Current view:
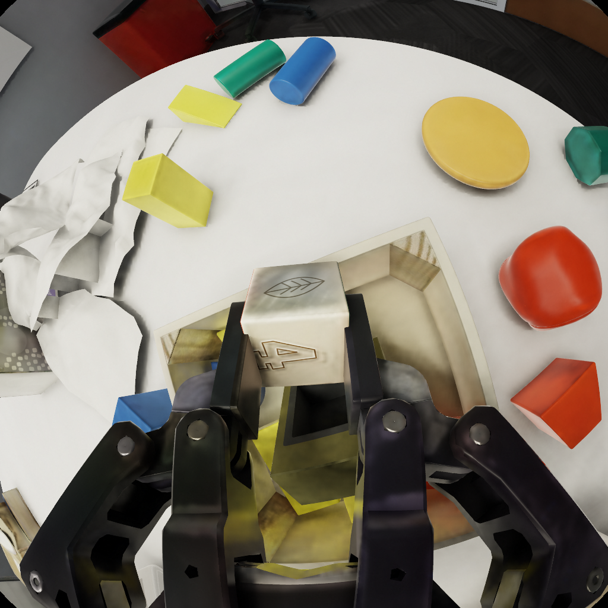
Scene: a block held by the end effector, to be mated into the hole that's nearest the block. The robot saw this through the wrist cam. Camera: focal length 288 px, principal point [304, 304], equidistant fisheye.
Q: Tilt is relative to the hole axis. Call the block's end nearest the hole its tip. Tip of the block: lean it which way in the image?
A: Right
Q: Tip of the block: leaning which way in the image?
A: Left
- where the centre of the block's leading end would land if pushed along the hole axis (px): [329, 400]
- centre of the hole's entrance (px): [329, 398]
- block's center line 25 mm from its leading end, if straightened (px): [270, 297]
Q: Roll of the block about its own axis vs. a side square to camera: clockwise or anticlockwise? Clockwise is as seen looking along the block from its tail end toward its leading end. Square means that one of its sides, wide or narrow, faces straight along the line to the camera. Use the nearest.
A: clockwise
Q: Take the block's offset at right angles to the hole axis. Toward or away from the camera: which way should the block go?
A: Away from the camera
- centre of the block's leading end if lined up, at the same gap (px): [302, 352]
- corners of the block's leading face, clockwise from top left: [266, 331], [338, 325], [347, 383], [259, 388]
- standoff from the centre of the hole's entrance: 25.6 mm
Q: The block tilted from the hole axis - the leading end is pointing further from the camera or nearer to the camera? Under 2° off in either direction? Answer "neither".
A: further
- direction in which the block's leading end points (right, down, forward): [0.09, 0.81, 0.58]
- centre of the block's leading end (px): [302, 354]
